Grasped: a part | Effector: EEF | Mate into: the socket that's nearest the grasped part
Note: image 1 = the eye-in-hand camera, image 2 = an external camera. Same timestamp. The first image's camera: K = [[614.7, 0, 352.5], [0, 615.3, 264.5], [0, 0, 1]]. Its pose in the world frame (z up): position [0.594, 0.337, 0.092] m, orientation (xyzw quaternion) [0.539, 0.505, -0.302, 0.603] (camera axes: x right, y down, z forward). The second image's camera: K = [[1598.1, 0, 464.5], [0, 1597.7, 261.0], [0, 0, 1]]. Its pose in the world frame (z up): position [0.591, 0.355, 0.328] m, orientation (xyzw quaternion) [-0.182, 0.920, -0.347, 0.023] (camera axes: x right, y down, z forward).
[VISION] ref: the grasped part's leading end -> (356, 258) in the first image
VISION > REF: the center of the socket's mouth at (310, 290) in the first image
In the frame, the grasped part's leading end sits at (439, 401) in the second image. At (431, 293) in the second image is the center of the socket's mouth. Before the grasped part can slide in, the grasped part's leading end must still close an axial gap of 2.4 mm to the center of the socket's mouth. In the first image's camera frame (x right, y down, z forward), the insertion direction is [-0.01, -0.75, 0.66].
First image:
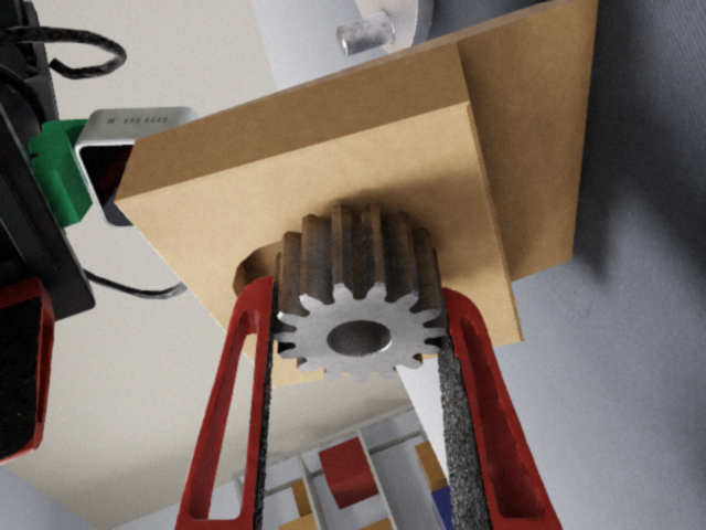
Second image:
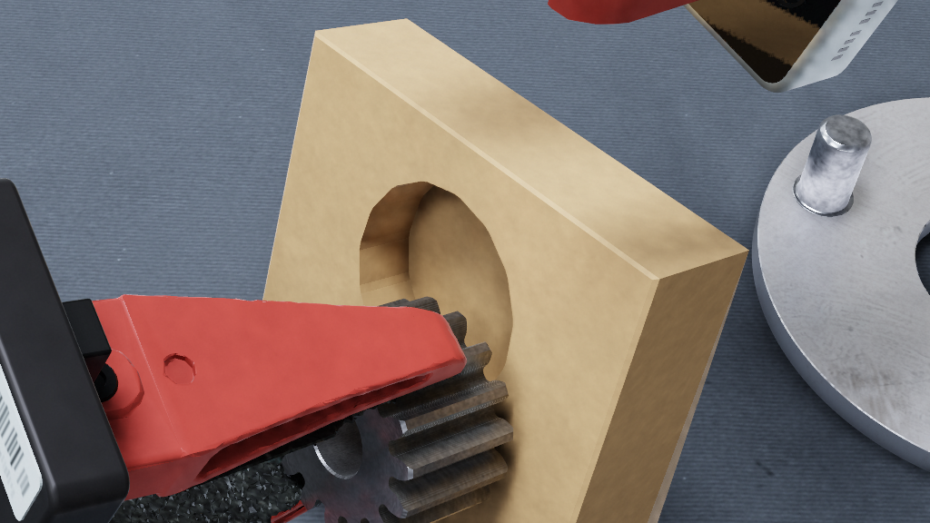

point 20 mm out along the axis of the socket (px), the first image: (307, 348)
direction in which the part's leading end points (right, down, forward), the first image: [-0.03, -0.76, 0.65]
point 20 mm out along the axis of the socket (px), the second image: (351, 316)
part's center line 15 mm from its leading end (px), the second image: (379, 422)
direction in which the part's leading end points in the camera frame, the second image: [0.74, -0.20, 0.64]
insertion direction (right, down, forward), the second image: [0.73, -0.20, 0.66]
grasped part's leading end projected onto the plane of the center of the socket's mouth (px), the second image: (448, 398)
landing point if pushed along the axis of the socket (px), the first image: (356, 251)
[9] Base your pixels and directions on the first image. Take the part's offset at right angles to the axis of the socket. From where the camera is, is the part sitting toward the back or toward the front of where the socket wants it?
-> front
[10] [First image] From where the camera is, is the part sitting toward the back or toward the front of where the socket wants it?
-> front
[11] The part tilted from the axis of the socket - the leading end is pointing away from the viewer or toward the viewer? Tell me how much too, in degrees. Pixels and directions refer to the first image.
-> 0°
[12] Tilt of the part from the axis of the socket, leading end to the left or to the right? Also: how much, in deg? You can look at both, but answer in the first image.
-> 1° left
